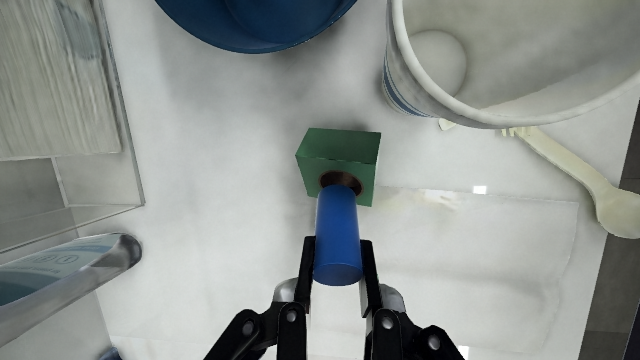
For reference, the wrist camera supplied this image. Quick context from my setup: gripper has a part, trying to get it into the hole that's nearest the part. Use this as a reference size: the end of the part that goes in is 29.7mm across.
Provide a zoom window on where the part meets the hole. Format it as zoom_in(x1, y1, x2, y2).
zoom_in(260, 120, 420, 280)
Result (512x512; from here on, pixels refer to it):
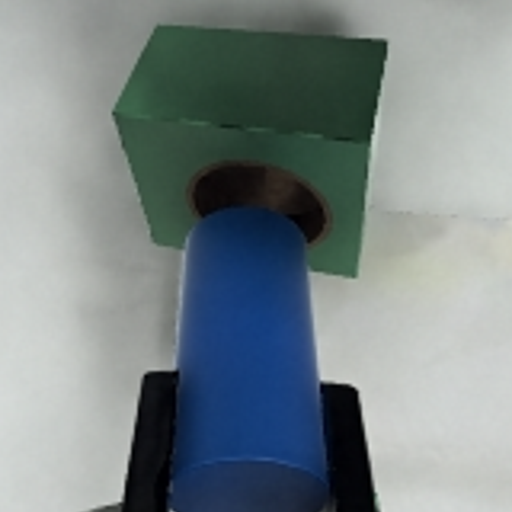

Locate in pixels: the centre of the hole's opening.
(257, 210)

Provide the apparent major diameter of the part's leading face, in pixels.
122 px

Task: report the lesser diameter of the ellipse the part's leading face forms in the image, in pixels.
83 px

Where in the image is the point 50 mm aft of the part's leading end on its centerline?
(246, 443)

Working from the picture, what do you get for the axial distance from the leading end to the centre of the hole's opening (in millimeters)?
9.7 mm

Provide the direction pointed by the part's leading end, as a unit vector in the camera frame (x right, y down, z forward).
[0.05, -0.66, 0.75]

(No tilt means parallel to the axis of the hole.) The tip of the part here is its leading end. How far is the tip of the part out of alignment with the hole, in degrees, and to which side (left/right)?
12 degrees, left

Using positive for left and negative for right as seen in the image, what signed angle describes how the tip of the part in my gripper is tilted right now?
12°

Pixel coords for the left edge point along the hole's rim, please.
(193, 191)

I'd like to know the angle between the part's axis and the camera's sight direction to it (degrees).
46°

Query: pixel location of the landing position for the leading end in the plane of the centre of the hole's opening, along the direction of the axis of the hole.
(254, 218)

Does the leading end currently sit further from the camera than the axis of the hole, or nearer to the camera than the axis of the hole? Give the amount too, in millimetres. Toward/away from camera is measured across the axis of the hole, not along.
Further, 3.7 mm

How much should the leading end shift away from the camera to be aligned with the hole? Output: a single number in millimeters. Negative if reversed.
-3.7

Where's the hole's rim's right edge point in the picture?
(323, 229)

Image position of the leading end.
(245, 249)

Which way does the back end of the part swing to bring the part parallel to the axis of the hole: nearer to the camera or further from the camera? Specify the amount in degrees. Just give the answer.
Further, 12°

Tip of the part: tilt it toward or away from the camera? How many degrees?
Toward, 12°
